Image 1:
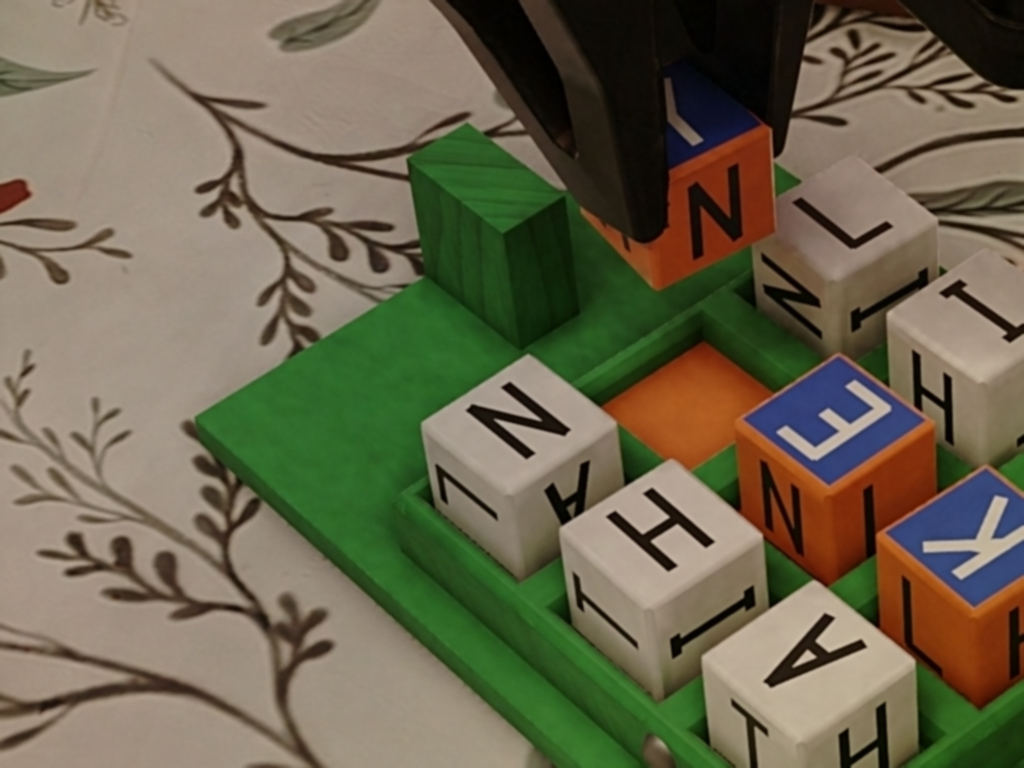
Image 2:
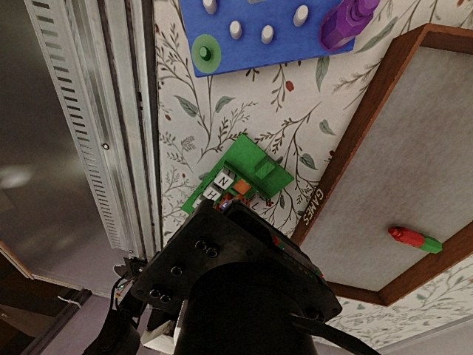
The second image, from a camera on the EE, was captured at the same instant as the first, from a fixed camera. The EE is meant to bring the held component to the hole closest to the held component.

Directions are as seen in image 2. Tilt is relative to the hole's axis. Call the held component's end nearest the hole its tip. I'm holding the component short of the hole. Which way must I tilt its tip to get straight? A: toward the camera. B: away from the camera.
B
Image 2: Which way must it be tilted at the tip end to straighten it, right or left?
left
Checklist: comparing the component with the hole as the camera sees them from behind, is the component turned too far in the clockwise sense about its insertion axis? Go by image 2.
Yes
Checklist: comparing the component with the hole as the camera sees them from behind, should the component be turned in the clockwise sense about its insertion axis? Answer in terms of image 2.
No
